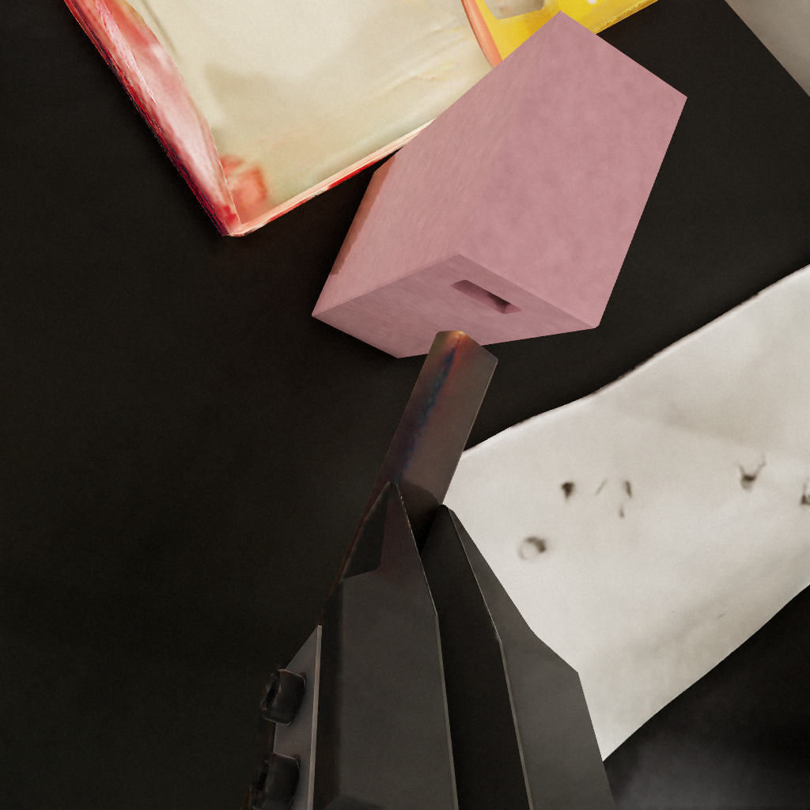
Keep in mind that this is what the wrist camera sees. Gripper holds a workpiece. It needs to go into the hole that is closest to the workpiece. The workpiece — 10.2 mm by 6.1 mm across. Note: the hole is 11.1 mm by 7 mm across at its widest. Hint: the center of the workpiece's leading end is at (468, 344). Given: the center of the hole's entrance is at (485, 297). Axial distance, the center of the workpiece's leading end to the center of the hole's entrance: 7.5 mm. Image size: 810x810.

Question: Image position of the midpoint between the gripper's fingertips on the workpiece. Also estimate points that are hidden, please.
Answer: (407, 495)

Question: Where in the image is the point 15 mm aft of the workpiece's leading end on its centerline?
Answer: (435, 426)

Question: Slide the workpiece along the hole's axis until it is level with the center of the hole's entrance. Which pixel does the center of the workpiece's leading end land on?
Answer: (485, 303)

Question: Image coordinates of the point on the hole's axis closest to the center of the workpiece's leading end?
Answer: (468, 339)

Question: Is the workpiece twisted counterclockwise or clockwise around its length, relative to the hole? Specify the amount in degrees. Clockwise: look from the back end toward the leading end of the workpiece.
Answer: clockwise, 18°

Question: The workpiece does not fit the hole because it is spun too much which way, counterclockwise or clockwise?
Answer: clockwise

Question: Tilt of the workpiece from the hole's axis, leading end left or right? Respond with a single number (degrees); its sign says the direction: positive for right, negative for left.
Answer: 0

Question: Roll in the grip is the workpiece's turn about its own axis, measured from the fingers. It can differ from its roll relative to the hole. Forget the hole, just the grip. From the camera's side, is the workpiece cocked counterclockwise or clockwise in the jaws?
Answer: clockwise

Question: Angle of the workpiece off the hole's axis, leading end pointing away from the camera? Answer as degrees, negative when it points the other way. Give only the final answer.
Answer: +7

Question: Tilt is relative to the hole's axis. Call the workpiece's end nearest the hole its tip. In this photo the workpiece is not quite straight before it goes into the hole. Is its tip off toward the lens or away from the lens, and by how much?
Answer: Away from the lens, 7°

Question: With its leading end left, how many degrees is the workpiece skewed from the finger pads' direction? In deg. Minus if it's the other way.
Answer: -1

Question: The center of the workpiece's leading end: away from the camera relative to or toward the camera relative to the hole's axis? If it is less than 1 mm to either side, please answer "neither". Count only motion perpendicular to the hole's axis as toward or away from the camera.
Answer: away
